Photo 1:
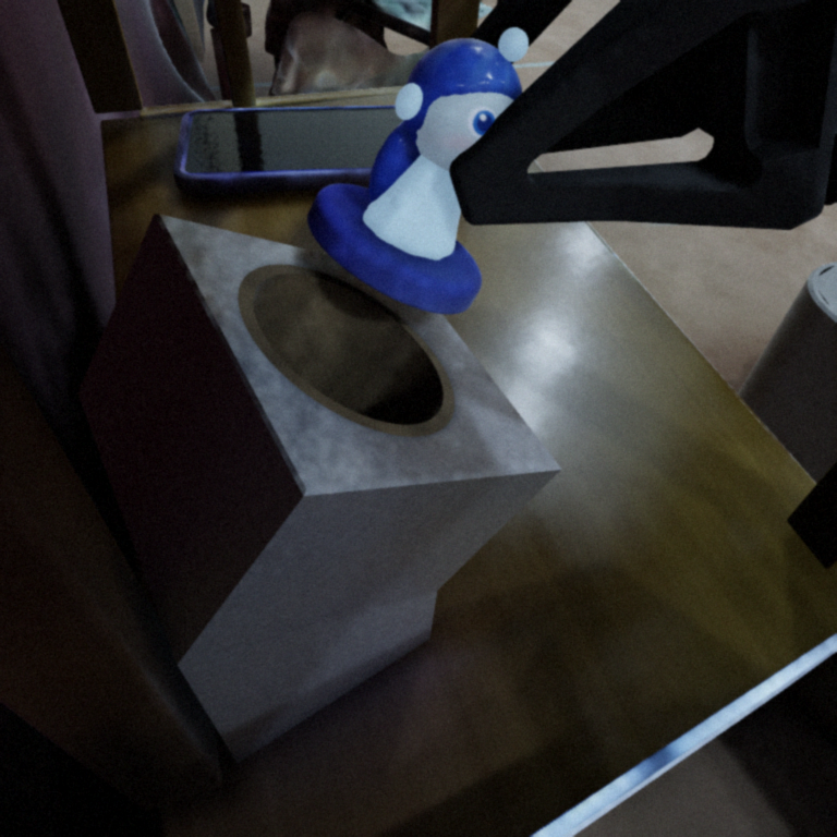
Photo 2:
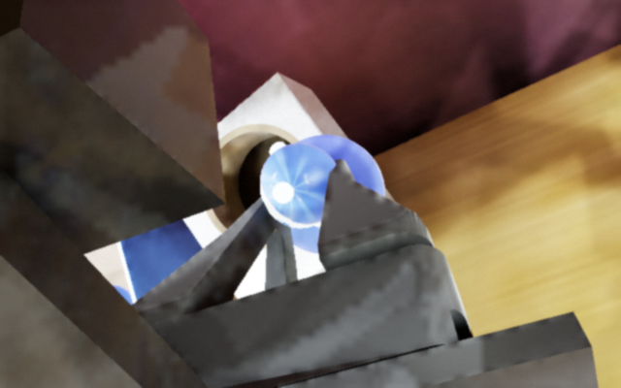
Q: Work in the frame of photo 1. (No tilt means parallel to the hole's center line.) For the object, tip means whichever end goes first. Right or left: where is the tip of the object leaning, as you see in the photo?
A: right

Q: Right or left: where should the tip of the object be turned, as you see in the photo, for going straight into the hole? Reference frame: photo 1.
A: left

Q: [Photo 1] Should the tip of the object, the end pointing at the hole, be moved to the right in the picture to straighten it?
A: No

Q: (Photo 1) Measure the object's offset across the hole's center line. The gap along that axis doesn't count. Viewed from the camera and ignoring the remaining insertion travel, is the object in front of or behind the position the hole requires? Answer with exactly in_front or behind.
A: behind
